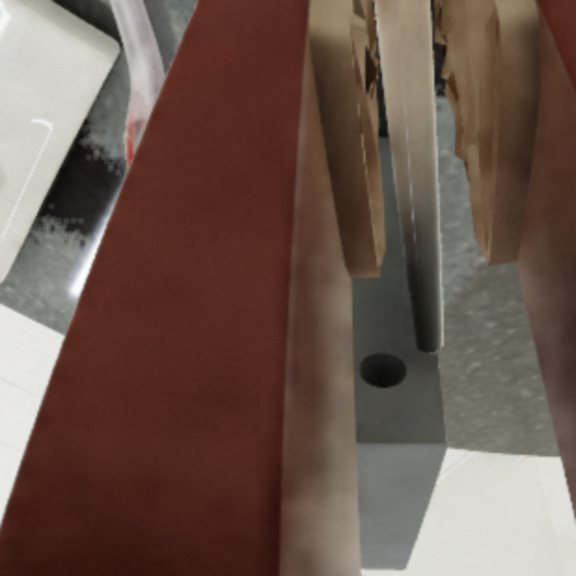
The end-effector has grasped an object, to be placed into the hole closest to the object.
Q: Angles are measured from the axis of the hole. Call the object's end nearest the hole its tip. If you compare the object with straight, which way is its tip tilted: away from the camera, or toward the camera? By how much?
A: Away from the camera, 2 degrees
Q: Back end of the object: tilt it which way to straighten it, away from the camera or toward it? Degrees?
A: Away from the camera, 2°
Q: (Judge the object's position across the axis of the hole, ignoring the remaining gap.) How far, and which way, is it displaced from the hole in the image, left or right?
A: 6.2 mm right
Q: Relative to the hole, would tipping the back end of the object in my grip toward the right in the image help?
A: Yes
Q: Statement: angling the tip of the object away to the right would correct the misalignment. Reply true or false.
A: false
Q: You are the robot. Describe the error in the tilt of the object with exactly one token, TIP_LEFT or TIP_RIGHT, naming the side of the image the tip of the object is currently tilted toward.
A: TIP_RIGHT
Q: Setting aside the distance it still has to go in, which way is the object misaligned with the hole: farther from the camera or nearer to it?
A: Farther
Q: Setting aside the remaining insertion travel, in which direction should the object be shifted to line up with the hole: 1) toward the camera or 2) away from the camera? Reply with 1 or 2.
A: 1
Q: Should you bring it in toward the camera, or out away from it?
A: In toward the camera
